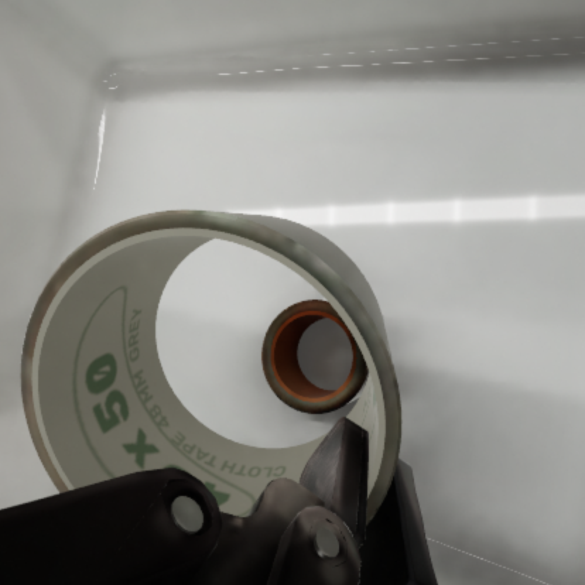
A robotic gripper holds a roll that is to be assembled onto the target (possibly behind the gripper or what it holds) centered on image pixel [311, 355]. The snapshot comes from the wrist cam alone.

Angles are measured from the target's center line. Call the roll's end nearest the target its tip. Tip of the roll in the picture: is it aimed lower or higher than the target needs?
higher
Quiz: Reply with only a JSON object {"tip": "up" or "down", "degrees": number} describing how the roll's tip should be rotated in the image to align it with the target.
{"tip": "down", "degrees": 19}
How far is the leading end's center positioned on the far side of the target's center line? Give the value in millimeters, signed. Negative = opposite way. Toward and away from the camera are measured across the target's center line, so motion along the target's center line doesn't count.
6
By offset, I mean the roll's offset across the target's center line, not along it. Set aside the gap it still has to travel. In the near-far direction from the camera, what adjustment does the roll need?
Move it nearer the camera.
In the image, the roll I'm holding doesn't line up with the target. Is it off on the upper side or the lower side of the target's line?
upper
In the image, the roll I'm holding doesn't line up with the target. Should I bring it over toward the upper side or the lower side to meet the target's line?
lower
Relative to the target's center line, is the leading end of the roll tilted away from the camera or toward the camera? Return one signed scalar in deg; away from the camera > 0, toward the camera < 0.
13
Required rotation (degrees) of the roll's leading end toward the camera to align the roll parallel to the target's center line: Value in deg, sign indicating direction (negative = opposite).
13
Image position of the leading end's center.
(261, 345)
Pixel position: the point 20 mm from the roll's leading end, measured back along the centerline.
(242, 367)
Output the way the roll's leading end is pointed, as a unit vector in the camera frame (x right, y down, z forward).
[0.09, -0.18, 0.98]
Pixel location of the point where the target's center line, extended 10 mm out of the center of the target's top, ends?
(302, 356)
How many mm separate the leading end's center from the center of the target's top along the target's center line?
32 mm
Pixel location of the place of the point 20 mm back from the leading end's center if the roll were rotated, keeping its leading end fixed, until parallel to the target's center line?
(226, 346)
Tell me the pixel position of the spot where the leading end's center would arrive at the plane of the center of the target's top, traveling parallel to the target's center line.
(298, 344)
